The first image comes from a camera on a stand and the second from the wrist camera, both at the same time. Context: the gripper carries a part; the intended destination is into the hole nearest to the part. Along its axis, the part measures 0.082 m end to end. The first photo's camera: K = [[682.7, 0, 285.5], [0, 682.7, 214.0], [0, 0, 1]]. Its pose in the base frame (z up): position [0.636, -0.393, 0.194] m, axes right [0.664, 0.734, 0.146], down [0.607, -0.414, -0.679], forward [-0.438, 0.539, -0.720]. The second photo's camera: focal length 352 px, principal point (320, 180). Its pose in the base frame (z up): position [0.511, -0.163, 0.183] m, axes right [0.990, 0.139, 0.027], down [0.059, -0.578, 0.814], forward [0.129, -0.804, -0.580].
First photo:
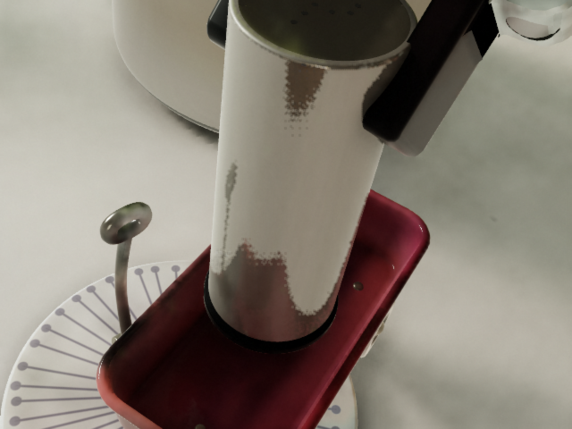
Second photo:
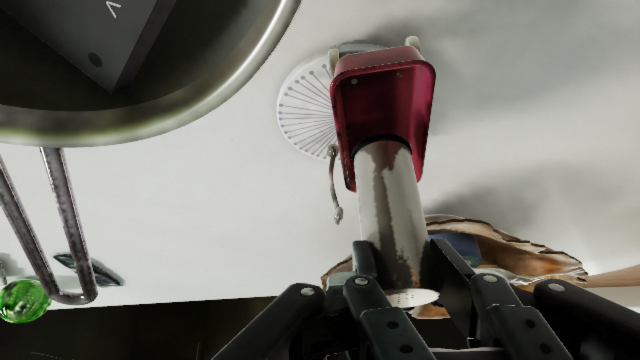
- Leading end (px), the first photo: (270, 296)
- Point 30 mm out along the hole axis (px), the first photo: (304, 214)
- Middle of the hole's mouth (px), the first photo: (285, 292)
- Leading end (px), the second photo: (381, 153)
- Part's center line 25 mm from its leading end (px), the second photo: (386, 189)
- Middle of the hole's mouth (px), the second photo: (383, 141)
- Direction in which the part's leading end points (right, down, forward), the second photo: [-0.02, -0.83, 0.56]
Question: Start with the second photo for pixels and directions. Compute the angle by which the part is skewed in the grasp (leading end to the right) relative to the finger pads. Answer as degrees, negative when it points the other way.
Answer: -1
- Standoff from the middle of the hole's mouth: 3.3 mm
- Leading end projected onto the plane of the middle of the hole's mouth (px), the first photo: (269, 304)
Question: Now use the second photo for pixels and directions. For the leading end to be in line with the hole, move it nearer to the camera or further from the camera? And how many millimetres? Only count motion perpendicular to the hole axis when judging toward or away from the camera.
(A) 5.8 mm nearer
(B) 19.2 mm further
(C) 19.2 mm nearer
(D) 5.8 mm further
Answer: A
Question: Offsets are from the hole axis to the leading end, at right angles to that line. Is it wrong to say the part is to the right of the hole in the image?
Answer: Yes
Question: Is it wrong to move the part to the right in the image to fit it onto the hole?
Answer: No
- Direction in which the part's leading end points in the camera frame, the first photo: [-0.13, 0.67, 0.73]
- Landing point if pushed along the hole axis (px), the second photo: (380, 148)
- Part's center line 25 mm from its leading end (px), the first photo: (282, 232)
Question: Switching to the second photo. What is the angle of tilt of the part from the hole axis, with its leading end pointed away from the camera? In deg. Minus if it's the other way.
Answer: -1
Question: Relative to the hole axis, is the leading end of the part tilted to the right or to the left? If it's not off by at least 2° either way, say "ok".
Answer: ok
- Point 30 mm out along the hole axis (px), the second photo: (390, 185)
